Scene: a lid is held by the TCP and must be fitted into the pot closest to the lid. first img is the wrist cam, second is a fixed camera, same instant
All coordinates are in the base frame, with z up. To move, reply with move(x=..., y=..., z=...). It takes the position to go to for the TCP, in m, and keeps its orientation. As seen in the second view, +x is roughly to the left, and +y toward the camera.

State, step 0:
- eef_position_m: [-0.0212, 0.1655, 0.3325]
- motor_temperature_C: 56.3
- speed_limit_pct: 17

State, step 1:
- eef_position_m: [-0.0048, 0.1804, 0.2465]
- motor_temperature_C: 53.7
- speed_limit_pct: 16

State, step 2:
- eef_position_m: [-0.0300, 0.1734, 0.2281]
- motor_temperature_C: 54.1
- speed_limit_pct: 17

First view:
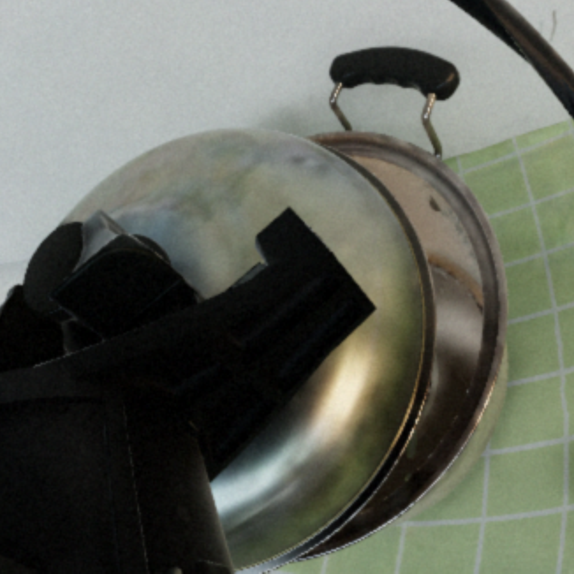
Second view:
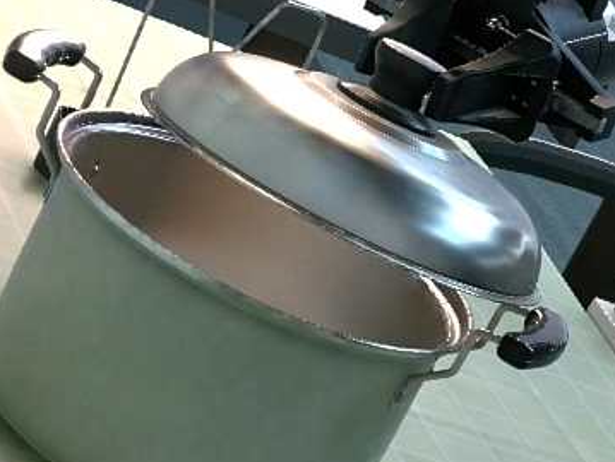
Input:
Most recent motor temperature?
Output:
54.1 C
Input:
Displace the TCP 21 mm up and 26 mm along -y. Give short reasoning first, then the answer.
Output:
Now at [-0.0300, 0.1734, 0.2281]
Move by [0.0000, -0.0260, 0.0210]
x: -0.0300 + 0.0000 = -0.0300
y: 0.1734 - 0.0260 = 0.1474
z: 0.2281 + 0.0210 = 0.2491
Final answer: move(x=-0.0300, y=0.1474, z=0.2491)
